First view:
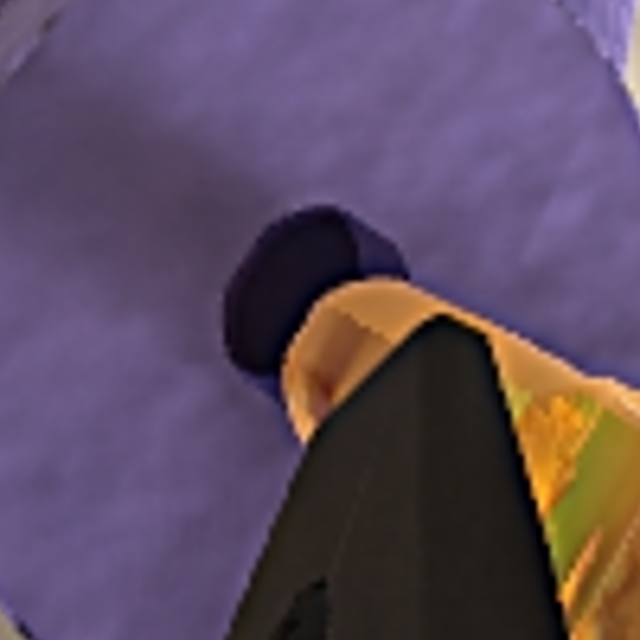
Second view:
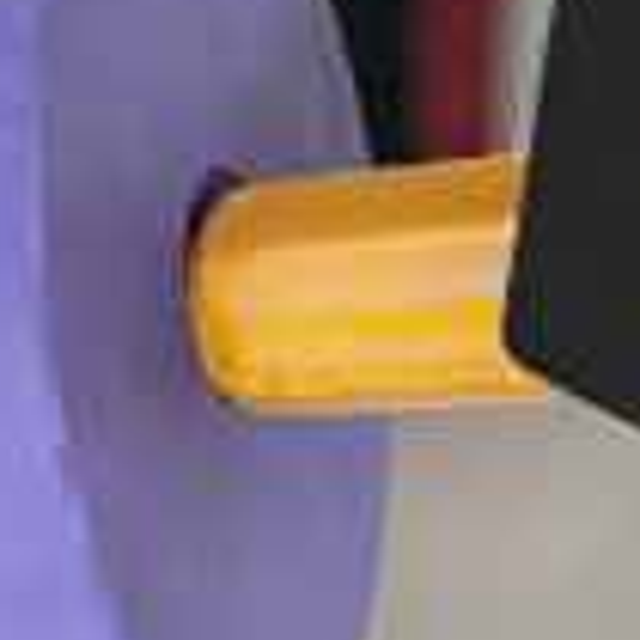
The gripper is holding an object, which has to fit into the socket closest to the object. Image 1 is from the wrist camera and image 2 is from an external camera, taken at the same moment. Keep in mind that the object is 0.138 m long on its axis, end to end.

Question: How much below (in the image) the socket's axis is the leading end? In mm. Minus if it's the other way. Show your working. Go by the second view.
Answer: Leading end at [215, 303], socket at [229, 287]
Gap along the axis ≈ 0.8 mm
Pushed straight in, it lands at [202, 305]
Its miss has a component of 15.1 px down in the image
Scale that way ≈ 18.21 px/mm
Offset = 15.1 / 18.21 = 0.8 mm
Final answer: 0.8
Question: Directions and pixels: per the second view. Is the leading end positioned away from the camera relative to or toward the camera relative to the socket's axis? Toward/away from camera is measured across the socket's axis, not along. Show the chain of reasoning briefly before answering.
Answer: The second view: leading end at [215, 303], socket at [229, 287]
The first view: leading end at [360, 366], socket at [319, 309]
Let g be the gap along the axis, d the offset away from the second view's camera, and s the offset downward in the second view
s ≈ 0.8 mm
In the second view it looks -0.9 mm out along the axis: 0.94 g + 0.35 d = -0.9
In the first view it looks 4.4 mm out along the axis: 0.37 g - 0.81 d + 0.45 s = 4.4
Solving: g = 0.8 mm, d = -4.6 mm
Final answer: toward
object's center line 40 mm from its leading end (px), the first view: [626, 545]
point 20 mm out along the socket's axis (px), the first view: [424, 382]
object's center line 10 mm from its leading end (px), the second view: [389, 288]
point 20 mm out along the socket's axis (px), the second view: [576, 253]
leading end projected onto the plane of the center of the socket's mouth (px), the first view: [357, 363]
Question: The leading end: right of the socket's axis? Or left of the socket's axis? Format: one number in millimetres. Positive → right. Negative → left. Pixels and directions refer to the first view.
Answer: 2.7
